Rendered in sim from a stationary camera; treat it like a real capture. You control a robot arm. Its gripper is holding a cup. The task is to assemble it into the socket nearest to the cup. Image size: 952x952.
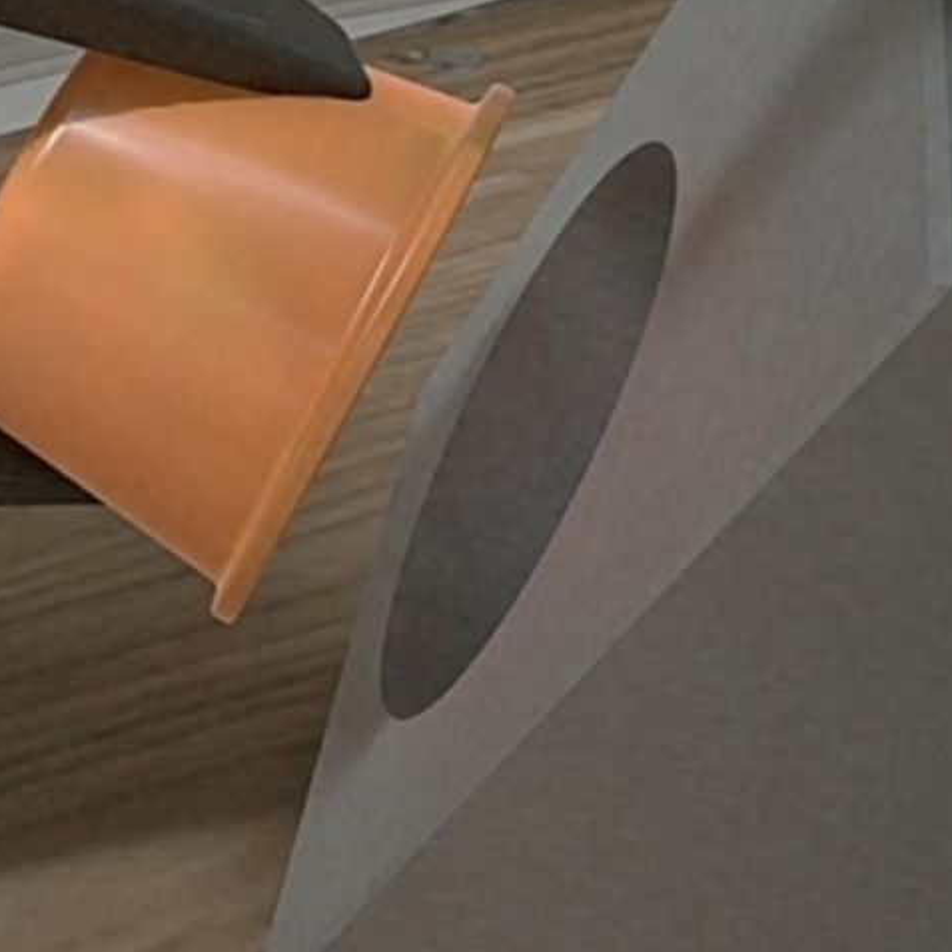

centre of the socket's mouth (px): (515, 427)
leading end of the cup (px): (372, 361)
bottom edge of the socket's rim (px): (385, 709)
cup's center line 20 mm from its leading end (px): (204, 271)
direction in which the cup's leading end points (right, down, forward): [0.87, 0.47, -0.12]
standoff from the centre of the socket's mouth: 16.4 mm
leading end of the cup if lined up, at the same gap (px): (372, 362)
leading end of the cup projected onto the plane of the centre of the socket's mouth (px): (516, 426)
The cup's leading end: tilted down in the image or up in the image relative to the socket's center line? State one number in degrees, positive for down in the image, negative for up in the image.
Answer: +4
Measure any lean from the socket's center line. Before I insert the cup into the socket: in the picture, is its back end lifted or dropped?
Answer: Lifted
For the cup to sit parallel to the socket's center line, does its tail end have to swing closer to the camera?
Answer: yes
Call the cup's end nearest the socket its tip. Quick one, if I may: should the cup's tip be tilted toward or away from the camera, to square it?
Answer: Away
